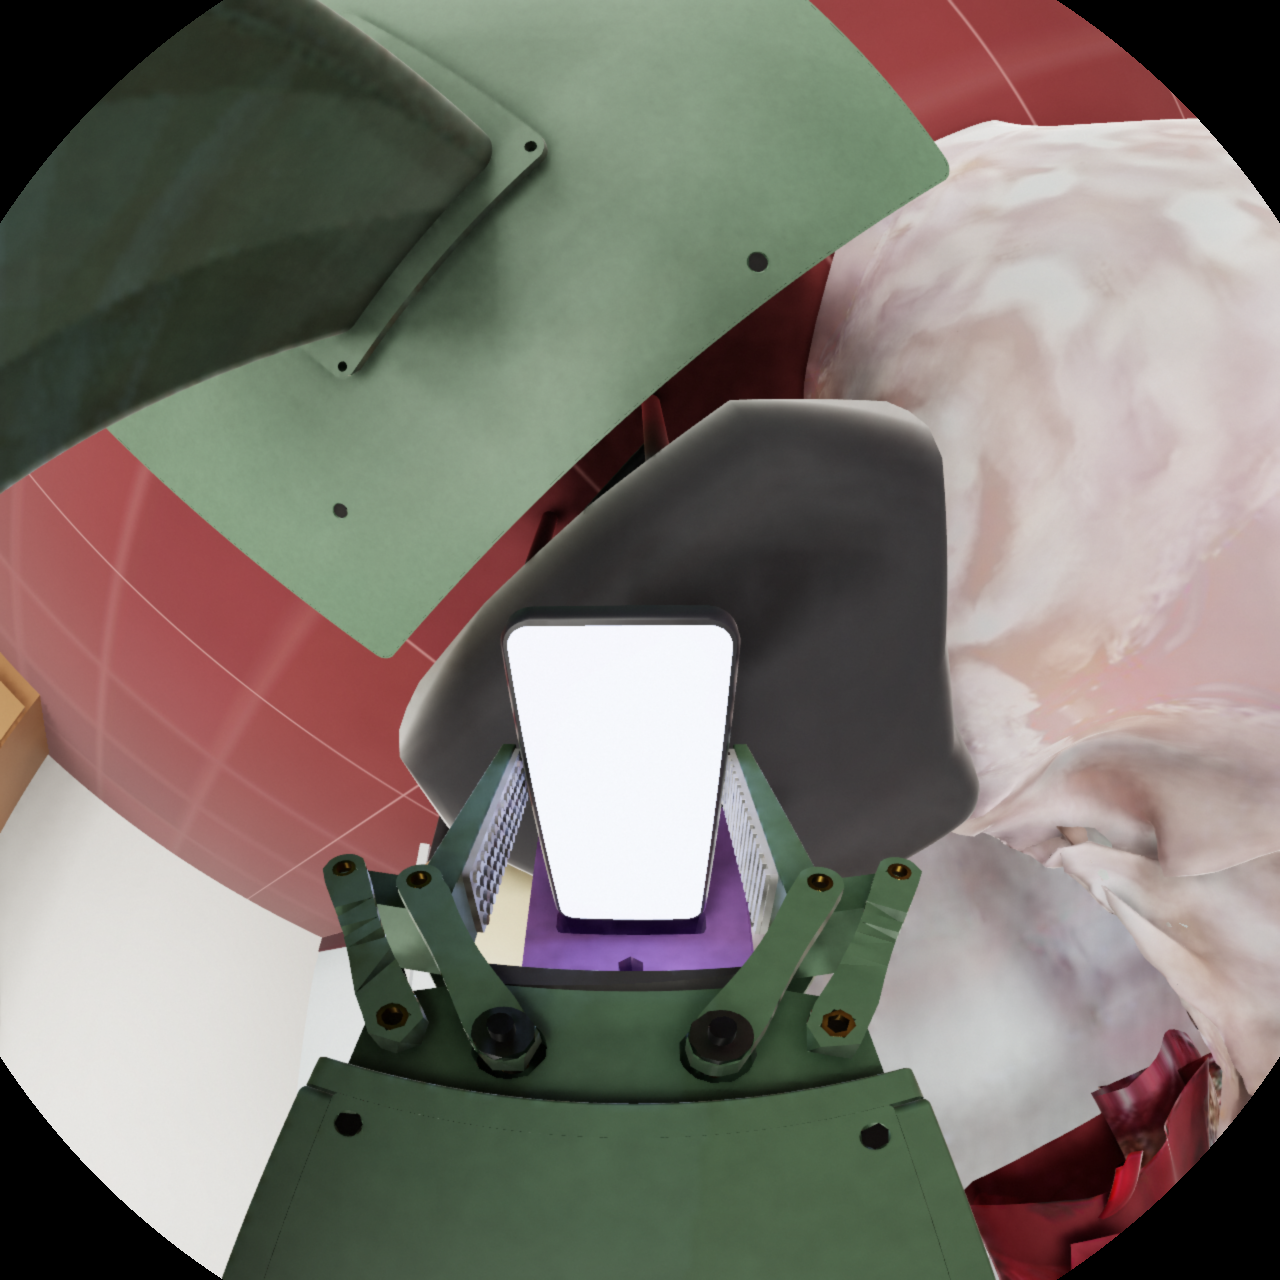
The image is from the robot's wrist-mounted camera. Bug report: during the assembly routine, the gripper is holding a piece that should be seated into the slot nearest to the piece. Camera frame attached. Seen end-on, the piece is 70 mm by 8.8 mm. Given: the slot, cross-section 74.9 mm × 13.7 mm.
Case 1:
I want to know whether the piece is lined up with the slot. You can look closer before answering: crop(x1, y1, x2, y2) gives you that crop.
crop(340, 520, 910, 1090)
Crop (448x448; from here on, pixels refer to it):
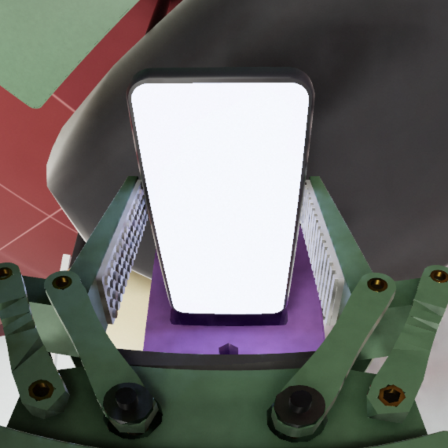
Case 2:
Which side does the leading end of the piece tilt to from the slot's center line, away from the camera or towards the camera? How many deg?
8° towards
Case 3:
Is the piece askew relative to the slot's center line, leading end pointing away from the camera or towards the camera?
Towards
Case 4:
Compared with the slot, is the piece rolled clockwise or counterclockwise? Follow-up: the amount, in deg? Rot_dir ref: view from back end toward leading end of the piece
0°
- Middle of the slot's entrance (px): (228, 316)
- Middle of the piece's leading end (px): (228, 310)
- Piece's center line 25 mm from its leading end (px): (227, 289)
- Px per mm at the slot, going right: 1.6
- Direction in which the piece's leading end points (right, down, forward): [0.01, 0.86, 0.50]
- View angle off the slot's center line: 21°
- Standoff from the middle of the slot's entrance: 11 mm
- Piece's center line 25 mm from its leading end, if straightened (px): (227, 294)
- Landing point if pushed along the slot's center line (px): (229, 316)
